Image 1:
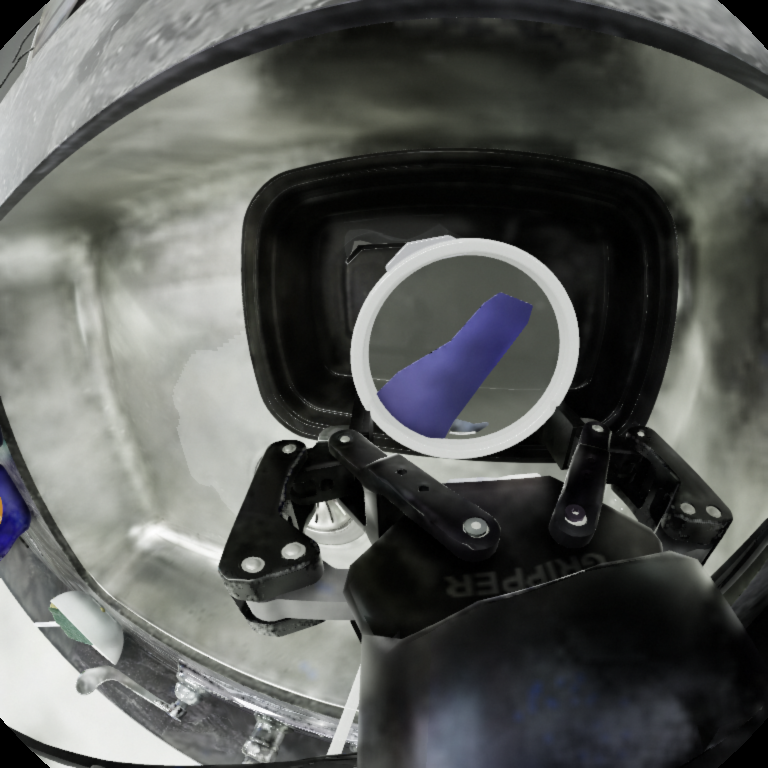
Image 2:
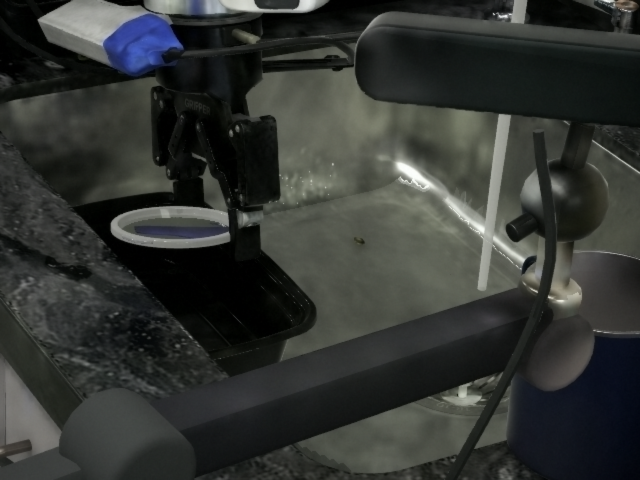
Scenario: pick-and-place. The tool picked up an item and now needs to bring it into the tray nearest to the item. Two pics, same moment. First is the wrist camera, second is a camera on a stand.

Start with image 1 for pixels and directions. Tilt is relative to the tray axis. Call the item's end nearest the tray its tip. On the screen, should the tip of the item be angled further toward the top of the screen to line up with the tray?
No
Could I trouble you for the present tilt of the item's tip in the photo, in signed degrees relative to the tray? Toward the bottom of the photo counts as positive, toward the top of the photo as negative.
-4°
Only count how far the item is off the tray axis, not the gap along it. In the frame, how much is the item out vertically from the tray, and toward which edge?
14 mm, toward the bottom edge
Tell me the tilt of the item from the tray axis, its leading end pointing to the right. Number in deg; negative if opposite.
-12
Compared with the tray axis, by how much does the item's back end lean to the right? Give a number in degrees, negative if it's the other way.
12
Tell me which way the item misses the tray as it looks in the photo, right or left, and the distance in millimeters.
Right, 5 millimeters
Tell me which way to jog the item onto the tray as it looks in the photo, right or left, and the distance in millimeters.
Left, 5 millimeters
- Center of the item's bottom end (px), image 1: x=464, y=359
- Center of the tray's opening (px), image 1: x=455, y=315
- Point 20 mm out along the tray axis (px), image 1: x=453, y=323
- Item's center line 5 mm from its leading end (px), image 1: x=466, y=364
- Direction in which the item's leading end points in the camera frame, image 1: [0.02, -0.43, 0.90]
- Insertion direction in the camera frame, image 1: [0.23, -0.36, 0.90]
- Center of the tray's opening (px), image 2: x=164, y=269
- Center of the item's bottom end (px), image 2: x=180, y=232
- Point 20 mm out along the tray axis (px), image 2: x=165, y=244
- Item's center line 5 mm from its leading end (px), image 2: x=180, y=226
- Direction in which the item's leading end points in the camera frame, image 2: [-0.02, 0.96, 0.27]
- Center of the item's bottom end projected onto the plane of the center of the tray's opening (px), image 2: x=178, y=262
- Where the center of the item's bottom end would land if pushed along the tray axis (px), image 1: x=464, y=344
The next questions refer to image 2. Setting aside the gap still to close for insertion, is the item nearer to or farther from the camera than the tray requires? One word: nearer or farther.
farther
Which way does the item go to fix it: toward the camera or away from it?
Toward the camera, 11 mm.
